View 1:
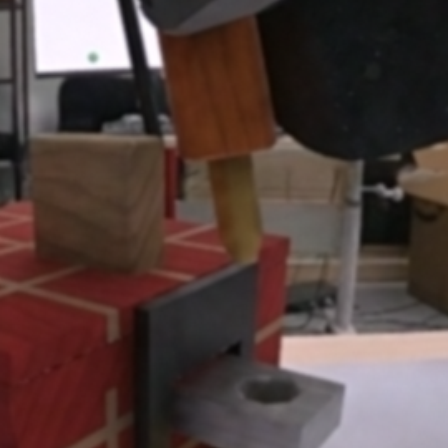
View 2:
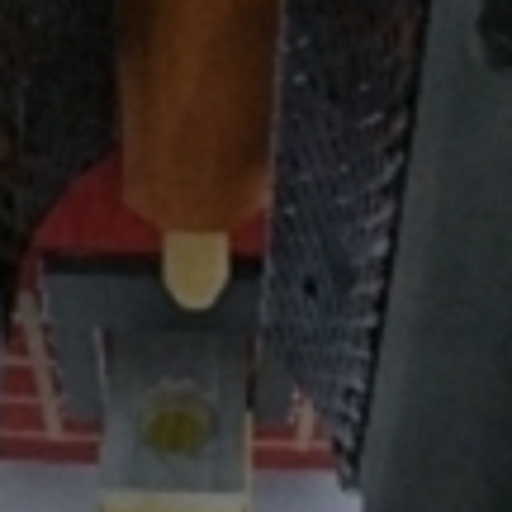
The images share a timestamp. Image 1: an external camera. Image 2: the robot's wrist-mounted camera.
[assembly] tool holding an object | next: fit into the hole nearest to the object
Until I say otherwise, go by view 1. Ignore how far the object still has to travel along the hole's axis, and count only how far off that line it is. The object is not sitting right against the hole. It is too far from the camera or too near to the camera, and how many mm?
Too far from the camera, by 4 mm.
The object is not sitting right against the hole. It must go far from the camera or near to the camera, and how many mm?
Near to the camera, by 4 mm.
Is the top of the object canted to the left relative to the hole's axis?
Yes
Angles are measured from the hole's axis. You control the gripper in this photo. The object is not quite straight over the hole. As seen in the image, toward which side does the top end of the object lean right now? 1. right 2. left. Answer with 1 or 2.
2
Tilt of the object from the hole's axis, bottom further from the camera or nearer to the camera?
Nearer
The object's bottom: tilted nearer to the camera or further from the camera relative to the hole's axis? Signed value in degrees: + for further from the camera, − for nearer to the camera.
-5
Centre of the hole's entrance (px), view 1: (268, 389)
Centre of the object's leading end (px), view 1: (244, 262)
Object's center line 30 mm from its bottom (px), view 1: (209, 50)
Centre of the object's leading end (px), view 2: (194, 298)
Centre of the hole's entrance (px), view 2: (175, 419)
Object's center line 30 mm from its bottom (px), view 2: (198, 63)
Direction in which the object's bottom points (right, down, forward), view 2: [-0.01, 0.78, 0.62]
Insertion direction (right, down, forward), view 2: [-0.01, 0.64, 0.76]
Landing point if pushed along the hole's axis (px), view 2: (193, 373)
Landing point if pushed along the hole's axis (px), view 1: (239, 374)
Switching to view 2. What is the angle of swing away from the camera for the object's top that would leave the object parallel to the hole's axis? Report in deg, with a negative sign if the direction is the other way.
-11
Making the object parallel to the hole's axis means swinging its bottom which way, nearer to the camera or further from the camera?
Further
